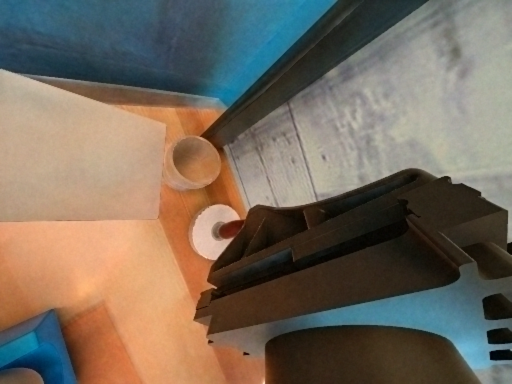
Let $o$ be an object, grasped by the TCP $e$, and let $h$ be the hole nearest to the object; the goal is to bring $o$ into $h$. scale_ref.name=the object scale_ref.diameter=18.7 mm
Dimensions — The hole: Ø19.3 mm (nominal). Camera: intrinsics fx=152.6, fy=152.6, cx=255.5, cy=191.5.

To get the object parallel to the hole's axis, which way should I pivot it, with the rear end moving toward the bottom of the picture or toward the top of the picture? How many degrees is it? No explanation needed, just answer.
14.7 deg down

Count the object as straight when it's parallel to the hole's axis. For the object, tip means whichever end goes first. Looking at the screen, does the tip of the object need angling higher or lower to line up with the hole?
Higher

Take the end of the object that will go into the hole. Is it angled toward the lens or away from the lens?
Toward the lens

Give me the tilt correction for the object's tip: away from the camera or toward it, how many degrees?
Away from the camera, 5.9°

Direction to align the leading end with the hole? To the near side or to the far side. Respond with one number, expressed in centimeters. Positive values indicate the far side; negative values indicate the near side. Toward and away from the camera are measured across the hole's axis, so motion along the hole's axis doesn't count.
0.2

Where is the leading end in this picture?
(223, 232)

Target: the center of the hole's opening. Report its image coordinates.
(220, 231)

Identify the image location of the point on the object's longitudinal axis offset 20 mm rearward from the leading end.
(234, 228)

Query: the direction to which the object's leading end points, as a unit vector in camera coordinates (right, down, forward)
[-0.73, 0.34, 0.60]

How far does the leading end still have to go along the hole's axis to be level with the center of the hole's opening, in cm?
Hard to tell from this far: probably 0 to 1.5 cm. A closer look would help.

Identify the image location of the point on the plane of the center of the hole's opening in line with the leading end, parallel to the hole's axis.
(218, 231)
